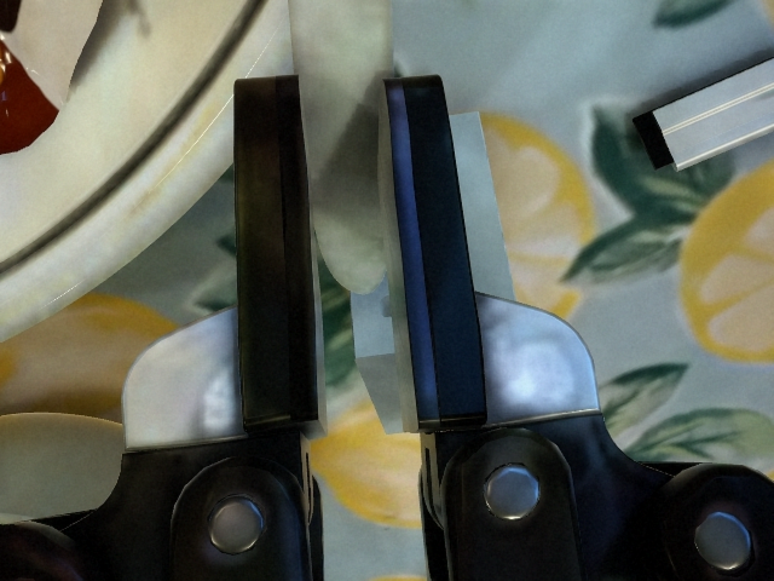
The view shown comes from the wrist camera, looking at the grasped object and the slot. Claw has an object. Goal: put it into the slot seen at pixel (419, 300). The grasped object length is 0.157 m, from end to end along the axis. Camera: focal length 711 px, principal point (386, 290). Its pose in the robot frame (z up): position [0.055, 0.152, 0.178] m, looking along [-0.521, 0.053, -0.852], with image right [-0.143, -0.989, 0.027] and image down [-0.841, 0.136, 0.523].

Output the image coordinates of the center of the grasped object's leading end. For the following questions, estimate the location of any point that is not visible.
(362, 291)
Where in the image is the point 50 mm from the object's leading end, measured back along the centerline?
(343, 99)
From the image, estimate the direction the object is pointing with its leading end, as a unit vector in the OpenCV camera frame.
[0.01, 0.45, 0.89]
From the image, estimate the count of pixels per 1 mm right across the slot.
5.3
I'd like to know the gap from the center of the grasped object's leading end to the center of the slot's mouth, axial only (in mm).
6.5 mm
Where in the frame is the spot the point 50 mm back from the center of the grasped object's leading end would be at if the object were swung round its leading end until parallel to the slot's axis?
(302, 104)
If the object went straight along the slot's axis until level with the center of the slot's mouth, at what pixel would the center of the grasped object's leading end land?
(366, 306)
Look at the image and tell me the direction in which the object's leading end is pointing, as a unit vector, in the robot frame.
[-0.85, 0.10, -0.52]
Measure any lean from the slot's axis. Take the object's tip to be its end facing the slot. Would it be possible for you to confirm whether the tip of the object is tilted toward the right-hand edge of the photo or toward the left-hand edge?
It is tilted toward the left-hand edge.
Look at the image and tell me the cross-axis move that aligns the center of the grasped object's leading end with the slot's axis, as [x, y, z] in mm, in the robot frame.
[-0.1, -9.9, 0.2]
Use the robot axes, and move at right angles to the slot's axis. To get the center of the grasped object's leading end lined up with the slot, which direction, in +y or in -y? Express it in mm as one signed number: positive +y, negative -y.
-9.9
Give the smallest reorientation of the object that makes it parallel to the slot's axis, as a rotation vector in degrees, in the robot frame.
[-3, 0, 5]
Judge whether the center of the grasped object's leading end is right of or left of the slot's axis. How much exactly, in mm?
left, 9.8 mm
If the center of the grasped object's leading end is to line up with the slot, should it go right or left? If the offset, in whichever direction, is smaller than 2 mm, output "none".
right
